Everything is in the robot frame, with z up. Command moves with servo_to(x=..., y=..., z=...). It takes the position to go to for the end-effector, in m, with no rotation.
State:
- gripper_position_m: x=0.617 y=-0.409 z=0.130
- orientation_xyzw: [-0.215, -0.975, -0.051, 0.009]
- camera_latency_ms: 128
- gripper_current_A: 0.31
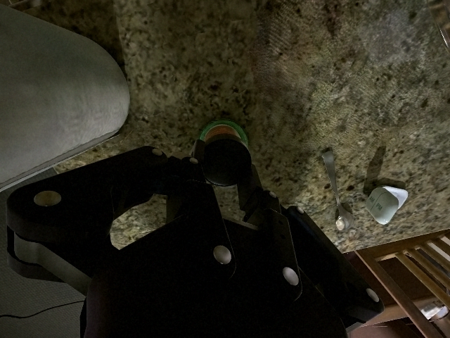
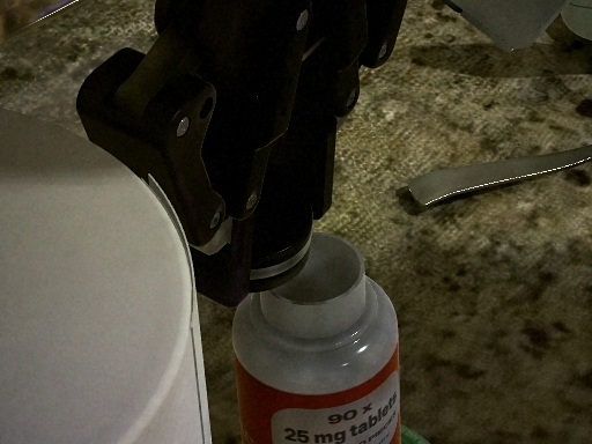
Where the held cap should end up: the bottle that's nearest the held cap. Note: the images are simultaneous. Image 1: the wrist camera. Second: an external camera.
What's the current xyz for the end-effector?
x=0.617 y=-0.409 z=0.130
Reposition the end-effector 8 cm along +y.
servo_to(x=0.617, y=-0.329, z=0.130)
